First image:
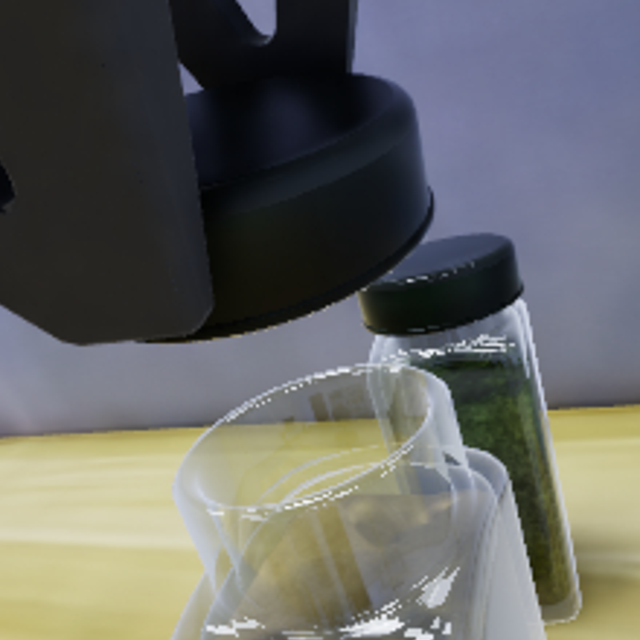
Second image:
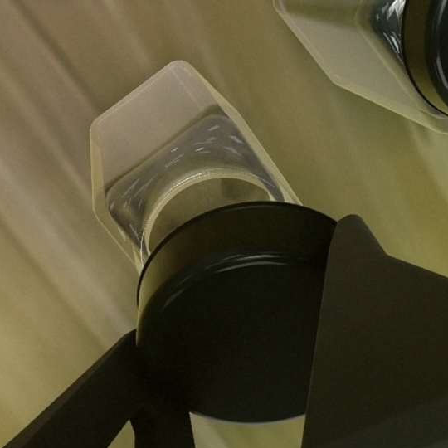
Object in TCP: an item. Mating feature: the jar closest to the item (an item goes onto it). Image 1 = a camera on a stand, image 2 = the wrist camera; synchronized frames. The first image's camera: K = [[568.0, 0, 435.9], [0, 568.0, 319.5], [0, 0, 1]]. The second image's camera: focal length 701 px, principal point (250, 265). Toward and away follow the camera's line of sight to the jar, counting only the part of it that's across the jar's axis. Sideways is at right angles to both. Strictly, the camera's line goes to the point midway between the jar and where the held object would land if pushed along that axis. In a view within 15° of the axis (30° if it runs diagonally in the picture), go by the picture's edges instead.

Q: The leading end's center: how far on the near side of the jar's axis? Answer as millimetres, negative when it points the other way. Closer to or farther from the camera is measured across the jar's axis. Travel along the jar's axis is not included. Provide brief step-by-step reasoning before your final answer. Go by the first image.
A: The first image: leading end at (260, 233), jar at (313, 423)
The second image: leading end at (256, 297), jar at (221, 249)
Let g be the gap along the axis, d the offset away from the first image's camera, and s the offset to the right in the first image
s ≈ 1.4 mm
In the first image it looks 24.1 mm out along the axis: 0.91 g + 0.42 d = 24.1
In the second image it looks 10.8 mm out along the axis: 0.41 g - 0.63 d + 0.66 s = 10.8
Solving: g = 25.9 mm, d = 1.2 mm
Answer: -1.2
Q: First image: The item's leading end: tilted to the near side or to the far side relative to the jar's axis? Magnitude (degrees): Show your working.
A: If it were straight, the item would be seen about 84° from end-on
It's seen about 66° from end-on
Its rear end leans 84 - 66 = 18° to the near side, so its leading end points to the far side
Answer: far side, 18°
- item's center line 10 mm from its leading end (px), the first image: (231, 154)
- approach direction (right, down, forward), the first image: [0.23, 0.92, 0.32]
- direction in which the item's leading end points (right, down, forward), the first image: [0.13, 0.80, 0.59]
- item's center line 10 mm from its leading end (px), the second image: (260, 336)
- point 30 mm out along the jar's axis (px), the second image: (251, 311)
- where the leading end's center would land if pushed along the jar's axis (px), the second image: (229, 245)
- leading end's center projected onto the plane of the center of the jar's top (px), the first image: (322, 415)
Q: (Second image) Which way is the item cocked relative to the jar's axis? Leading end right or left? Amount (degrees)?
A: right, 13°
